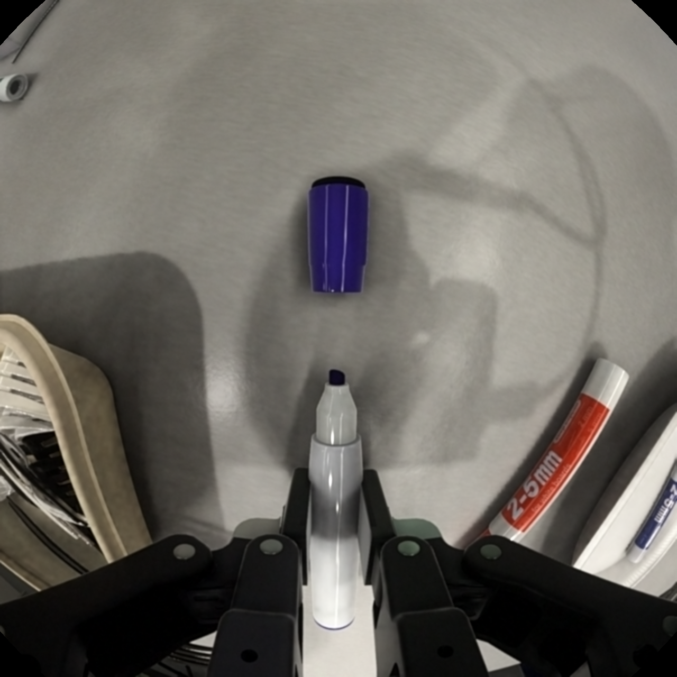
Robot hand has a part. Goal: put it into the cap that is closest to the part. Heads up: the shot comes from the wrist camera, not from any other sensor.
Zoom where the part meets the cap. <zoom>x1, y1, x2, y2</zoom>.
<zoom>210, 260, 430, 480</zoom>
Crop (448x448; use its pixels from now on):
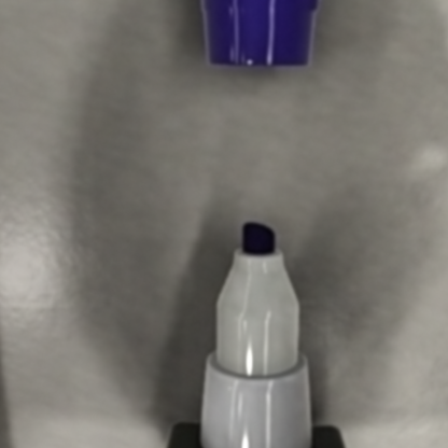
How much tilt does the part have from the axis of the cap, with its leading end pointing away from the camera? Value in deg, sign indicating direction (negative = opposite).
+4
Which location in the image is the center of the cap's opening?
(258, 65)
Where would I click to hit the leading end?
(256, 220)
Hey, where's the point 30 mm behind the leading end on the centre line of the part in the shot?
(253, 409)
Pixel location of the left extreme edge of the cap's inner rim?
(214, 64)
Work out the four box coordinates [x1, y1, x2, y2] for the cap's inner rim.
[215, 64, 302, 65]
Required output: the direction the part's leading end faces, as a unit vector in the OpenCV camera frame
[0.01, -1.00, -0.09]
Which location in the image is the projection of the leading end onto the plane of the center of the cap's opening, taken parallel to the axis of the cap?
(257, 65)
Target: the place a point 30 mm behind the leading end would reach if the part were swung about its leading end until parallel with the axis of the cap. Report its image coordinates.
(254, 402)
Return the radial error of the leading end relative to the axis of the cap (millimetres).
3.2 mm
